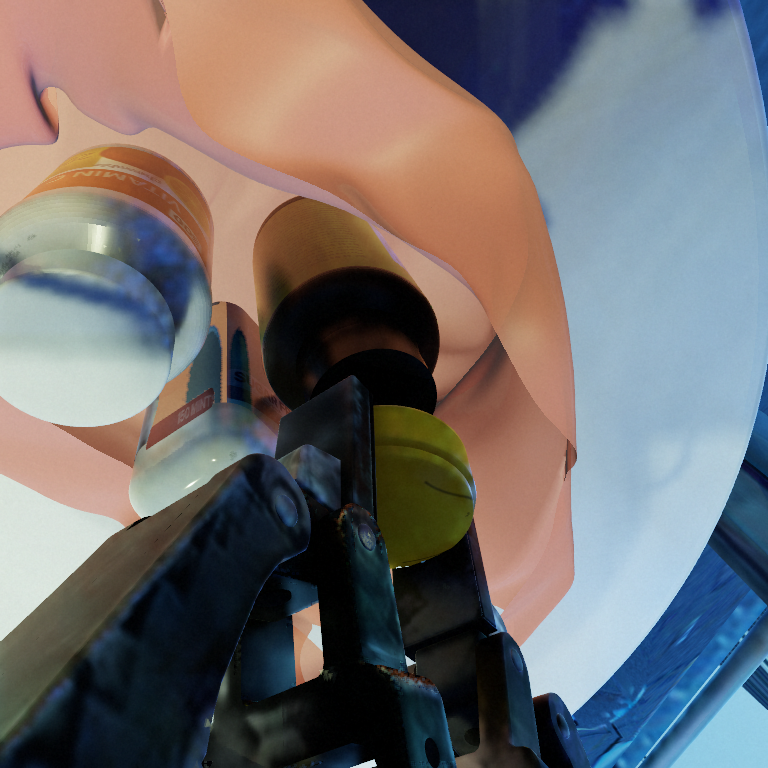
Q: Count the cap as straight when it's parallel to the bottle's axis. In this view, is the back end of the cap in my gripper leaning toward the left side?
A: Yes

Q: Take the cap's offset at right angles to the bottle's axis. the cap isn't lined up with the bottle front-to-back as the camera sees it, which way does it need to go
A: forward, toward the camera

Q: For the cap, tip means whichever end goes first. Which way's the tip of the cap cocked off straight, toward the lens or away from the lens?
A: Toward

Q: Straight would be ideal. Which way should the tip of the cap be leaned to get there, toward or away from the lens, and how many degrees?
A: Away from the lens, 2°
